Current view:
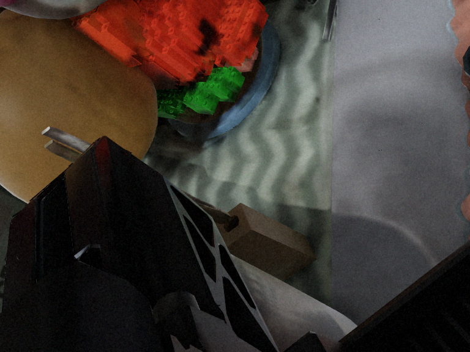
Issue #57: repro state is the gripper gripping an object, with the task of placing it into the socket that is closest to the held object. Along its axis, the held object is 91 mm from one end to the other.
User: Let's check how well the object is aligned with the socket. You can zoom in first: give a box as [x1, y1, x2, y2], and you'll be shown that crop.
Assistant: [160, 160, 260, 260]
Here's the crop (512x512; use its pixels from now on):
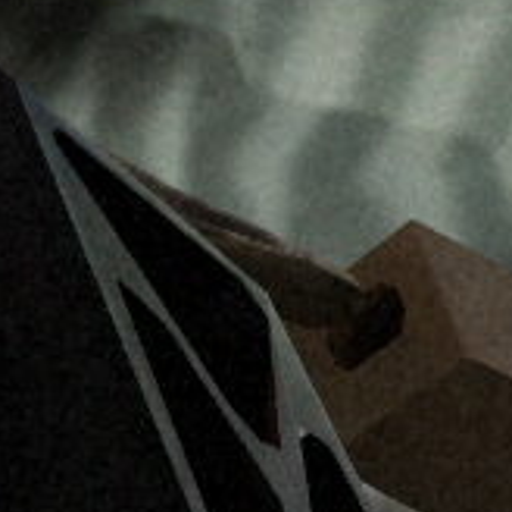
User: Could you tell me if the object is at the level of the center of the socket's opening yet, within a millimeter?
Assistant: Yes
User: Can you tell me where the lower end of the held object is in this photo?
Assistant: (346, 310)
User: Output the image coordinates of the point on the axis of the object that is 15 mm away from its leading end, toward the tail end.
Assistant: (253, 267)
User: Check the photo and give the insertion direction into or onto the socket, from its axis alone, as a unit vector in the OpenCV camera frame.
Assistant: [0.60, 0.35, 0.72]
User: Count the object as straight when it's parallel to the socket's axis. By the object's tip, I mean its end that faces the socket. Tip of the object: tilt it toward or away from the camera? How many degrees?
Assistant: Toward, 12°
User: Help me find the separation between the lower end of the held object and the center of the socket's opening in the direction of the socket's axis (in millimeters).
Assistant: 0.4 mm
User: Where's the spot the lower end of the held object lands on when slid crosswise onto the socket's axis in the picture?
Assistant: (362, 324)
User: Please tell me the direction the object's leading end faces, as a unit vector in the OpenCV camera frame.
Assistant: [0.44, 0.30, 0.85]
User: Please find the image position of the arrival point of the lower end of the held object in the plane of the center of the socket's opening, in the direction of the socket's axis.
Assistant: (350, 312)
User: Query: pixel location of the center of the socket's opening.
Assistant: (365, 326)
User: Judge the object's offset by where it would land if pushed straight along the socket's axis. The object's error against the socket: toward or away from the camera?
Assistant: Away
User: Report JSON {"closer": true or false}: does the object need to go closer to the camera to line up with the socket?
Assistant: {"closer": true}
